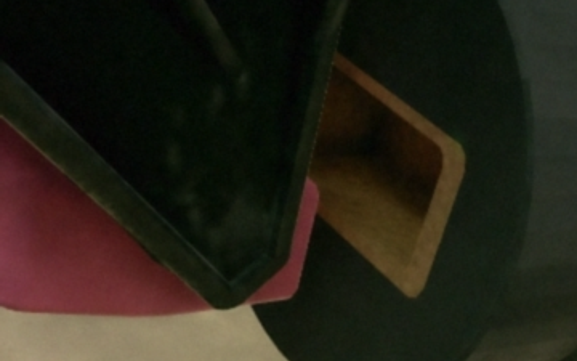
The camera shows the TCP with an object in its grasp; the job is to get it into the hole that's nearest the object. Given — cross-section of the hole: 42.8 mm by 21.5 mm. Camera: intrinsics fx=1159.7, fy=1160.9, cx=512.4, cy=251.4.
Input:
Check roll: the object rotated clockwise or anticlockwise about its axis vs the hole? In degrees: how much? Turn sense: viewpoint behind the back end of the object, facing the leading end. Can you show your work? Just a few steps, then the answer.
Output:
Across its leading end, its midline runs from (233, 238) to (256, 127)
Matched to the hole, that would run from (232, 237) to (256, 127)
So it's rolled about 2° anticlockwise
Answer: Anticlockwise, 2°
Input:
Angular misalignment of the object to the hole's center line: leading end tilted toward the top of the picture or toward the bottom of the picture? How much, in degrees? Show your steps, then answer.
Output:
Leading end at (244, 183)
30 mm back along its center line: (61, 194)
If it were straight, that would be at (64, 187)
The difference has a component of 6.9 px toward the bottom of the picture
At about 6.94 px/mm, that's 6.9 / 6.94 = 1.0 mm
Its back end leans asin(1.0 / 30) = 2° that way, so its leading end points toward the top of the picture
Answer: Up, 2°
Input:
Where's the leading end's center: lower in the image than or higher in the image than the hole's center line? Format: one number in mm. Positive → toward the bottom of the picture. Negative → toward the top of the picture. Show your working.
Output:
Leading end at (244, 183), hole at (347, 151)
Gap along the axis ≈ 10.7 mm
Pushed straight in, it lands at (299, 182)
Its miss has a component of 31.4 px toward the bottom of the picture
Scale that way ≈ 6.09 px/mm
Offset = 31.4 / 6.09 = 5.2 mm
Answer: 5.2
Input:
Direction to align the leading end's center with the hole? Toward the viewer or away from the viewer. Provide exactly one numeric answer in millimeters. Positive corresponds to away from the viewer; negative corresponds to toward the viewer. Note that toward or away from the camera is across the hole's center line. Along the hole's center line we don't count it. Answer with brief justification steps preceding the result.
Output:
Leading end at (244, 183), hole at (347, 151)
Gap along the axis ≈ 10.7 mm
Pushed straight in, it lands at (299, 182)
Its miss has a component of 48.9 px away from the viewer
Scale that way ≈ 3.62 px/mm
Offset = 48.9 / 3.62 = 13.5 mm
Answer: -13.5
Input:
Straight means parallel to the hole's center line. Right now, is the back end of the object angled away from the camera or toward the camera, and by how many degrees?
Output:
Away from the camera, 2 degrees
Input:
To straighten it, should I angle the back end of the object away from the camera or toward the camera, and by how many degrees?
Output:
Toward the camera, 2 degrees
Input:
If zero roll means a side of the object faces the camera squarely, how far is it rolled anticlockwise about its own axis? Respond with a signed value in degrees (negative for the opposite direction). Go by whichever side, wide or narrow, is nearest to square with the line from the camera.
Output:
-28
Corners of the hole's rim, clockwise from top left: (295, 35), (447, 152), (404, 277), (263, 149)
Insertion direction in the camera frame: [0.70, -0.06, 0.71]
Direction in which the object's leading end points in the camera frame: [0.72, -0.09, 0.68]
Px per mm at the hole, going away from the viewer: 3.8
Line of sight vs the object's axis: 59°
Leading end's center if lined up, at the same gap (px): (291, 150)
